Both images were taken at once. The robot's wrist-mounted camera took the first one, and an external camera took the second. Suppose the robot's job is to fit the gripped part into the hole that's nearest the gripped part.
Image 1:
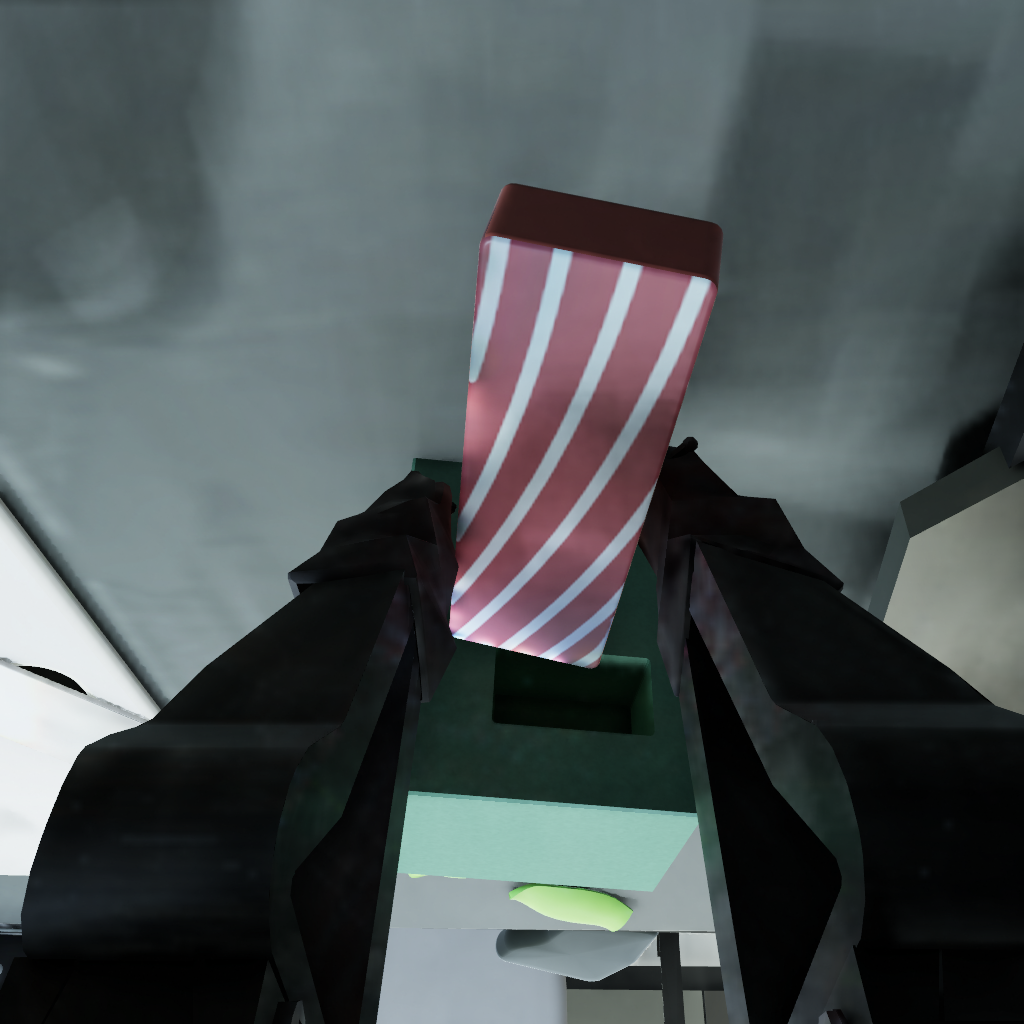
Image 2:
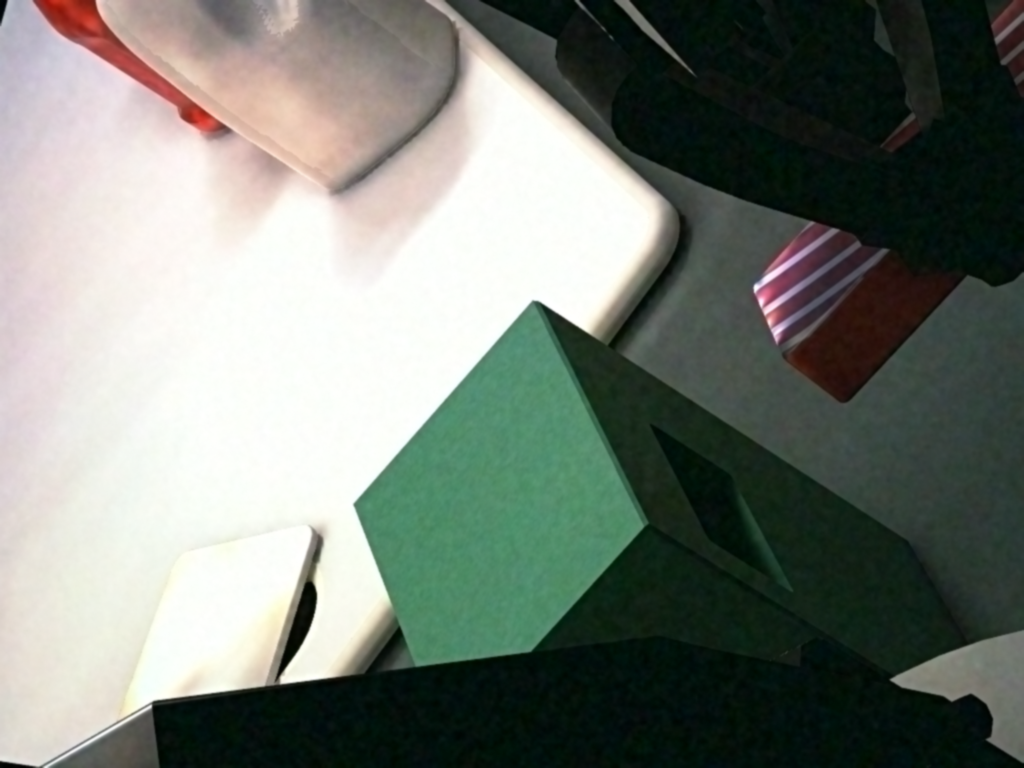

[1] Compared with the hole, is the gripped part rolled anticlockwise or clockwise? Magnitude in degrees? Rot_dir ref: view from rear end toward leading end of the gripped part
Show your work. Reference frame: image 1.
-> Across its leading end, its midline runs from (456, 609) to (601, 642)
Matched to the hole, that would run from (454, 619) to (602, 632)
So it's rolled about 9° clockwise
Answer: Clockwise, 9 deg
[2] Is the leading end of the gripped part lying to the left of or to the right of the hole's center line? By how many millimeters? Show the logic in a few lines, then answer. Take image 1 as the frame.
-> Leading end at (528, 626), hole at (573, 689)
Gap along the axis ≈ 21.7 mm
Pushed straight in, it lands at (515, 689)
Its miss has a component of 56.3 px to the left
Scale that way ≈ 5.41 px/mm
Offset = 56.3 / 5.41 = 10.4 mm
Answer: Left, 10.4 mm
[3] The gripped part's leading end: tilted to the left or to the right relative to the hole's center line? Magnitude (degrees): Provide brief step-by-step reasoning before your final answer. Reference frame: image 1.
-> Leading end at (528, 626)
50 mm back along its center line: (571, 407)
If it were straight, that would be at (573, 412)
The difference has a component of 2.9 px to the left
At about 7.94 px/mm, that's 2.9 / 7.94 = 0.4 mm
Its rear end leans asin(0.4 / 50) = 0° that way
Answer: 0 deg
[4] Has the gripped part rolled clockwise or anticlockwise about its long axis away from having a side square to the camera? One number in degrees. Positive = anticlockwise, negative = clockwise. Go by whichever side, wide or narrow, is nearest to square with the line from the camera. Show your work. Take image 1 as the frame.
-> Across its leading end, its midline runs from (456, 609) to (601, 642)
Square to the camera, that would run from (455, 611) to (602, 641)
So it's rolled about 2° clockwise
Answer: -2
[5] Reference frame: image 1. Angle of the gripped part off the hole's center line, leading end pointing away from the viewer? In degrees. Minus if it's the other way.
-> -1
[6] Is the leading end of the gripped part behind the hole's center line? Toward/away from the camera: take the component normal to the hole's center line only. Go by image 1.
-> No
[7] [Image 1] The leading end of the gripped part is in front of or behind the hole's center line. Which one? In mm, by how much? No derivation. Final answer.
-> In front, 3.2 mm
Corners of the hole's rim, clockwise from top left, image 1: (496, 645), (650, 658), (655, 736), (491, 722)
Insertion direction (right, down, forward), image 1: [-0.10, 0.63, 0.77]
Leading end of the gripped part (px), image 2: (796, 346)
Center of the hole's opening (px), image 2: (720, 506)
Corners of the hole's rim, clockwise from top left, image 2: (647, 421), (730, 474), (794, 593), (709, 540)
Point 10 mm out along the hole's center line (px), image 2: (768, 453)
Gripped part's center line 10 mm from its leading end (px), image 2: (845, 293)
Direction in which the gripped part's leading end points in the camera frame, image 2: [-0.65, 0.72, 0.25]
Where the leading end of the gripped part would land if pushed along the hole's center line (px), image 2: (692, 460)
